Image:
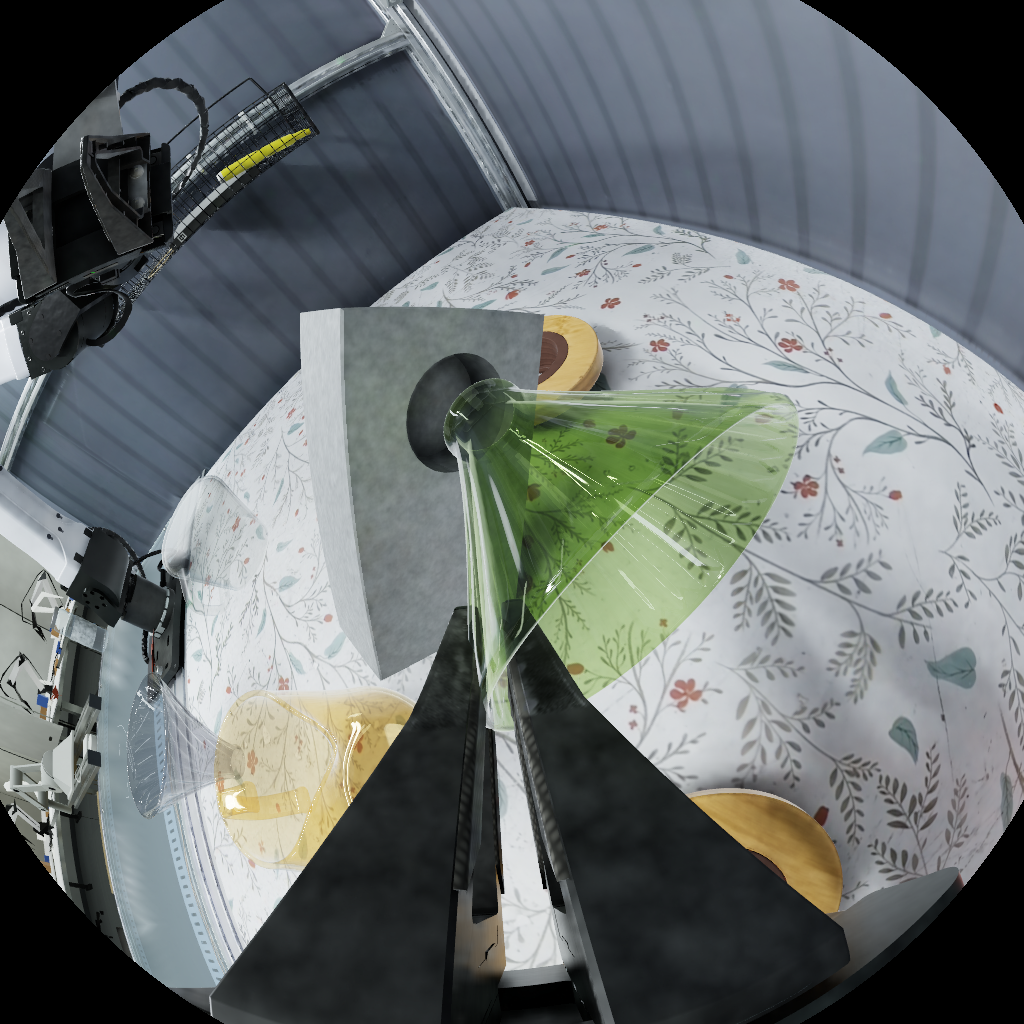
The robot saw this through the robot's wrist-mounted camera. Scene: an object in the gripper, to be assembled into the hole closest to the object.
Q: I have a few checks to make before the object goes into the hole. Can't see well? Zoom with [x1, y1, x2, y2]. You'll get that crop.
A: [310, 150, 840, 680]
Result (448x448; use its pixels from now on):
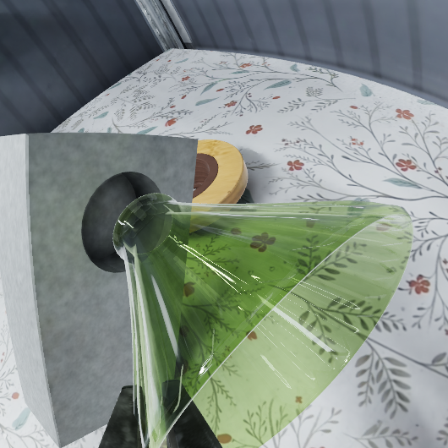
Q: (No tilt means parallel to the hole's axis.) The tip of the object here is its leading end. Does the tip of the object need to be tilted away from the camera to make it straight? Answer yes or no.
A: no
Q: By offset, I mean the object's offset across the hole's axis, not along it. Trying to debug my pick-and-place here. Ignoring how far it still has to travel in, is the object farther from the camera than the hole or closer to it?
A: Farther
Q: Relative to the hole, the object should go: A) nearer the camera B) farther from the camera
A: A
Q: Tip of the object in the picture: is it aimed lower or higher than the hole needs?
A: higher
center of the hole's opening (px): x=126, y=223
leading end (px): x=146, y=227
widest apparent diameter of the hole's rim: 104 px
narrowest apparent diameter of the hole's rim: 80 px
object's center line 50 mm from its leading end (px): x=231, y=305
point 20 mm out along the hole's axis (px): x=161, y=235
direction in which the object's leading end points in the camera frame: [-0.54, -0.60, 0.58]
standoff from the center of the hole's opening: 6 mm
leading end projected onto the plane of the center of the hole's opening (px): x=137, y=224
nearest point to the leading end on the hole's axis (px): x=135, y=226
